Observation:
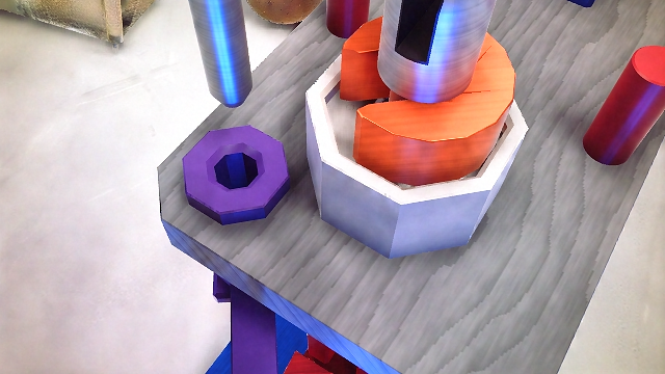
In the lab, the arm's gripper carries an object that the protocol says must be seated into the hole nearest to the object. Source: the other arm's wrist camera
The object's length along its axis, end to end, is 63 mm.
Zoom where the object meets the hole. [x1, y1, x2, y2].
[100, 0, 410, 310]
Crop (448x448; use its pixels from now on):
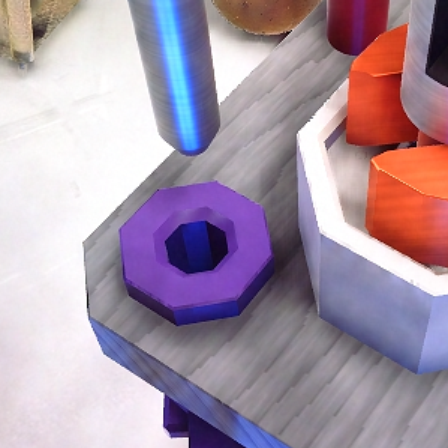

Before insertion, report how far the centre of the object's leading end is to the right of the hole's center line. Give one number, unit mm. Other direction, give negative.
1.7

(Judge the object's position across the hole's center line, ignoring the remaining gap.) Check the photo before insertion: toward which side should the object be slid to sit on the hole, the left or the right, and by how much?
The left, 1.7 mm

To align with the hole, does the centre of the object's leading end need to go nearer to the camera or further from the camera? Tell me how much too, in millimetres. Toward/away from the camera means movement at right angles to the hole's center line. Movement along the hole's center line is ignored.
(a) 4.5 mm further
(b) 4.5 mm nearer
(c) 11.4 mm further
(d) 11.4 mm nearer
b

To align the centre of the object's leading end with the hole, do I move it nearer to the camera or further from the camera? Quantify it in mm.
4.5 mm nearer

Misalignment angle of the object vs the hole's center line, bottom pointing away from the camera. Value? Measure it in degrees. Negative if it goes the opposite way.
1.2

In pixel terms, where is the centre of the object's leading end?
(192, 143)

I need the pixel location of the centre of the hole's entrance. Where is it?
(195, 241)

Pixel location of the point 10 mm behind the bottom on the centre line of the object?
(181, 80)

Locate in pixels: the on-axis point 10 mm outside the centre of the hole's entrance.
(185, 190)

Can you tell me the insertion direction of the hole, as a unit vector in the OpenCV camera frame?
[-0.02, 0.54, 0.84]

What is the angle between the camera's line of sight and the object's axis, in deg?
40.2

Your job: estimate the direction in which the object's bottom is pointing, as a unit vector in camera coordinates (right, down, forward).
[-0.02, 0.52, 0.85]

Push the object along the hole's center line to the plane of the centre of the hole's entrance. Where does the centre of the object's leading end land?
(203, 210)
